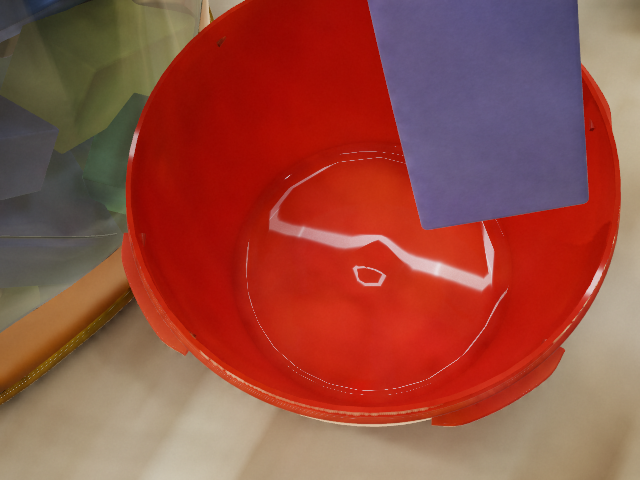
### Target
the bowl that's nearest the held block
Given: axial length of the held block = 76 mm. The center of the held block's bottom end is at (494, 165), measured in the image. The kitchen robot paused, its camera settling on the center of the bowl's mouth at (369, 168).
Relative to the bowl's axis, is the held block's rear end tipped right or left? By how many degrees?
Left, 14°

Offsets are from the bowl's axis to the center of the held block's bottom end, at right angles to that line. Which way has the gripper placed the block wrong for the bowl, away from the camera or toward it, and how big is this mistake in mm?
Toward the camera, 12.0 mm.

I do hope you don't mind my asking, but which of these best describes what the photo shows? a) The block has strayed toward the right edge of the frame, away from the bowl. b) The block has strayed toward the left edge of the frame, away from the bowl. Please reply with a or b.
a

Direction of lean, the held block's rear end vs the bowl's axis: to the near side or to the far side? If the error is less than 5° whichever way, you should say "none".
Far side

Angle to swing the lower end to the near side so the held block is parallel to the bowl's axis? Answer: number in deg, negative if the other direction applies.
-20
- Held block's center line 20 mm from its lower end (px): (484, 100)
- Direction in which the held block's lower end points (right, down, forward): [0.24, 0.67, 0.70]

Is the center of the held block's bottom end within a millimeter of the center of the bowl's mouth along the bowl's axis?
No
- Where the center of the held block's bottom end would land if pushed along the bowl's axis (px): (481, 219)
